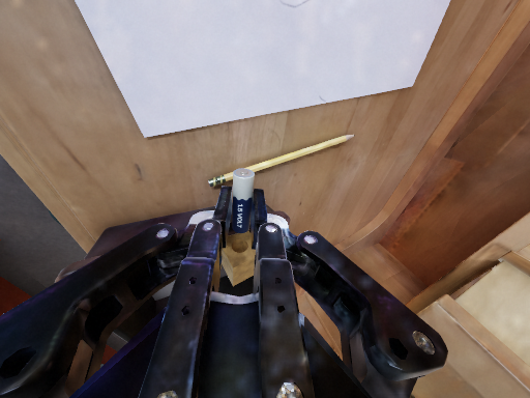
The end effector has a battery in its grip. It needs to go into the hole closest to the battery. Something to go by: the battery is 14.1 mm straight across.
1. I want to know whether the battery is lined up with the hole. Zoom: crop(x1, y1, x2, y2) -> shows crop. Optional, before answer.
crop(180, 170, 290, 280)
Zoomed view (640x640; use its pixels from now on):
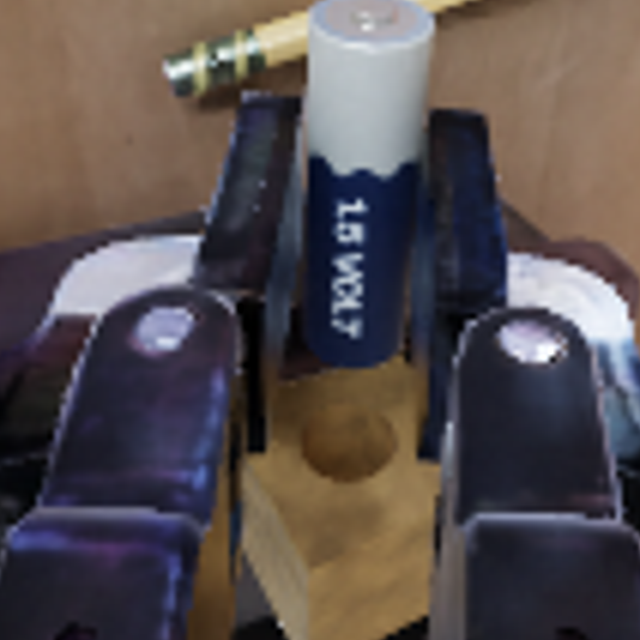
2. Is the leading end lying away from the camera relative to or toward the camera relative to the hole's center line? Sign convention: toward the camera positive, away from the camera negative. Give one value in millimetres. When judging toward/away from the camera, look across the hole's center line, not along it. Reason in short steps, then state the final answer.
Leading end at [355, 334], hole at [348, 441]
Gap along the axis ≈ 25.7 mm
Pushed straight in, it lands at [350, 449]
Its miss has a component of 8.1 px toward the camera
Scale that way ≈ 5.32 px/mm
Offset = 8.1 / 5.32 = 1.5 mm
Answer: 1.5
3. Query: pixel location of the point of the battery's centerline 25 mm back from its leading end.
[362, 189]
